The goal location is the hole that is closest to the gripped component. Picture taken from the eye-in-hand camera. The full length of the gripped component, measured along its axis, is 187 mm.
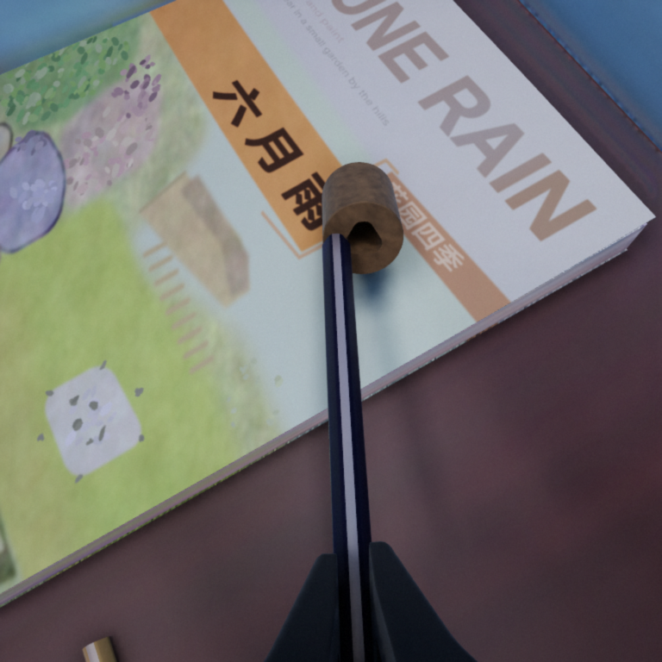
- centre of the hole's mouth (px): (363, 239)
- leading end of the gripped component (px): (336, 243)
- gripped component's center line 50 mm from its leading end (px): (345, 422)
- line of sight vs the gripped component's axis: 47°
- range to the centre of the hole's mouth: 16.2 cm
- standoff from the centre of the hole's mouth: 1 mm
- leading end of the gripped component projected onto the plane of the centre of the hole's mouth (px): (335, 241)
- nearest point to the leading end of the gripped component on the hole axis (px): (363, 241)
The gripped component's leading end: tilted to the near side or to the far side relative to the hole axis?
near side
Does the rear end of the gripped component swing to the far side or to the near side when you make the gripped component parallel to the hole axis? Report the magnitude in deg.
near side, 19°
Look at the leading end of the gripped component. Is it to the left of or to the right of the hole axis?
left
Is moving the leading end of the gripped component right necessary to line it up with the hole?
yes
